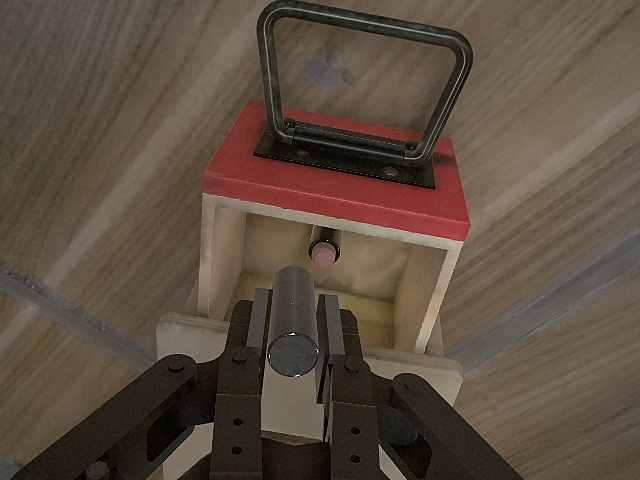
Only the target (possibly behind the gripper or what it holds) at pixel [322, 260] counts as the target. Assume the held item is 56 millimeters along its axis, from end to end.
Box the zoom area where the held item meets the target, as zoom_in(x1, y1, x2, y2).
zoom_in(230, 180, 390, 340)
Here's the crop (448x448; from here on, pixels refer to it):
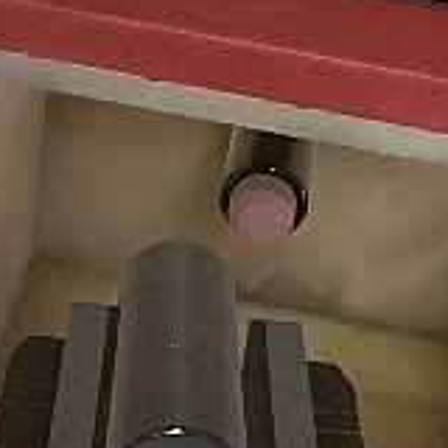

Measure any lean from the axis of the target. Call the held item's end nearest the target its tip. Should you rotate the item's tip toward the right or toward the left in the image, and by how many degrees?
Toward the right, 6°

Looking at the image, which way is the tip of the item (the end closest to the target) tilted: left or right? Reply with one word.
left

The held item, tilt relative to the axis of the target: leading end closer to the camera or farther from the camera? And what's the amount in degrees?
14 deg farther

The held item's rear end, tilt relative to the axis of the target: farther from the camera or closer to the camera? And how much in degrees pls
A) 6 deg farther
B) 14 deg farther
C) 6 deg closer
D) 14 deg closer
D

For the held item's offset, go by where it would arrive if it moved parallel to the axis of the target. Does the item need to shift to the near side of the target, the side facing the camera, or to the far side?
far

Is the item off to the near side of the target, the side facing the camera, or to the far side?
near

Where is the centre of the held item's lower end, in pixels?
x=175, y=293

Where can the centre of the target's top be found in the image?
x=259, y=226

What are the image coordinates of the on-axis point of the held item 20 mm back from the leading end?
x=175, y=354

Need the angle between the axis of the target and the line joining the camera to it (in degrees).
37

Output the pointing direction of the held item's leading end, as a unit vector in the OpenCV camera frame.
[-0.05, -0.36, 0.93]

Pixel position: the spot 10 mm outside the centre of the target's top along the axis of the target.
x=253, y=261

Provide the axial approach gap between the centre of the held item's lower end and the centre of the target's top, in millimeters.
28

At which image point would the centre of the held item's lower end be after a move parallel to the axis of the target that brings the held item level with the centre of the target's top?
x=198, y=191
